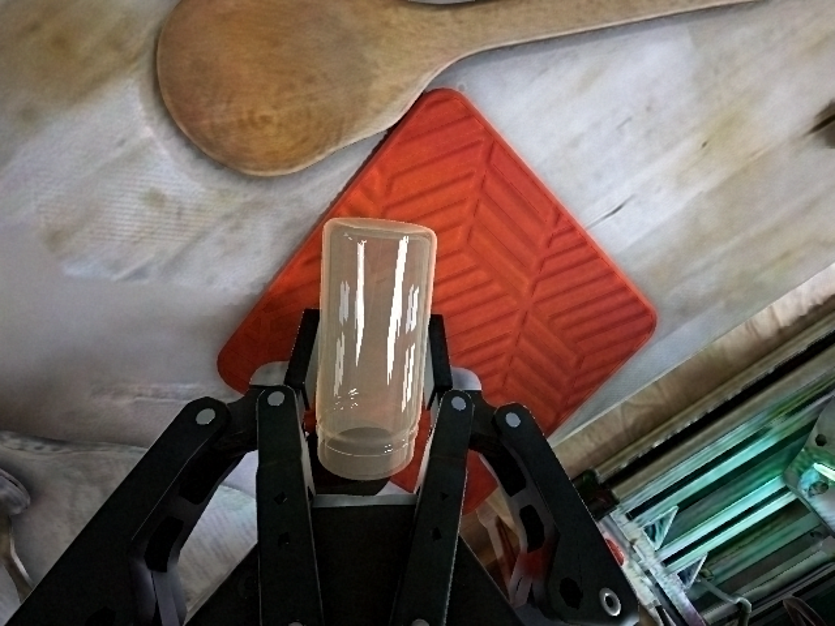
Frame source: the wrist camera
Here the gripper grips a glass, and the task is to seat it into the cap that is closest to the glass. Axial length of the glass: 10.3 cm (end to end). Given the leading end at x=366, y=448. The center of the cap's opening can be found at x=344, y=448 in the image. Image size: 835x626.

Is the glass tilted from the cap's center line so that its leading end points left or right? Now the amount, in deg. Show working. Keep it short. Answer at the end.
Leading end at x=366, y=448
50 mm back along its center line: x=373, y=346
If it were straight, that would be at x=360, y=351
The difference has a component of 14.5 px right
At about 2.3 px/mm, that's 14.5 / 2.3 = 6.3 mm
Its tail end leans asin(6.3 / 50) = 7° that way, so its leading end points left
Answer: Left, 7°
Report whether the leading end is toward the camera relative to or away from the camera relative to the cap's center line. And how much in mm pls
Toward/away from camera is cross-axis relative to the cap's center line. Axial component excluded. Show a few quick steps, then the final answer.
Leading end at x=366, y=448, cap at x=344, y=448
Gap along the axis ≈ 7.4 mm
Pushed straight in, it lands at x=367, y=461
Its miss has a component of 16.6 px toward the camera
Scale that way ≈ 1.42 px/mm
Offset = 16.6 / 1.42 = 11.7 mm
Answer: Toward, 11.7 mm
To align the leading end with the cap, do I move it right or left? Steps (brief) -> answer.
Leading end at x=366, y=448, cap at x=344, y=448
Gap along the axis ≈ 7.4 mm
Pushed straight in, it lands at x=367, y=461
Its miss has a component of 21.8 px right
Scale that way ≈ 2.08 px/mm
Offset = 21.8 / 2.08 = 10.5 mm
Answer: Left
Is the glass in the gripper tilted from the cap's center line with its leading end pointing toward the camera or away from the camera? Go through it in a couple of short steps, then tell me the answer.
Leading end at x=366, y=448
50 mm back along its center line: x=373, y=346
If it were straight, that would be at x=360, y=351
The difference has a component of 4.9 px away from the camera
At about 0.89 px/mm, that's 4.9 / 0.89 = 5.5 mm
Its tail end leans asin(5.5 / 50) = 6° that way, so its leading end points toward the camera
Answer: Toward
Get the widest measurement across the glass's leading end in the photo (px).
96 px
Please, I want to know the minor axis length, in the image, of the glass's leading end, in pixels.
56 px
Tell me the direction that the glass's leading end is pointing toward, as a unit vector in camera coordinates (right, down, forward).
[-0.09, 0.98, 0.15]
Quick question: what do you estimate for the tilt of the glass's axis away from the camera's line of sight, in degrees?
57°
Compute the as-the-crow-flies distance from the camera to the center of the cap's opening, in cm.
17.7 cm
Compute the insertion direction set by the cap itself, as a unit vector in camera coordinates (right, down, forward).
[0.01, 0.96, 0.29]
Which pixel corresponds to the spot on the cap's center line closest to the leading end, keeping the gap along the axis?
x=343, y=436
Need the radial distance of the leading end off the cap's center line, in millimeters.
15.7 mm
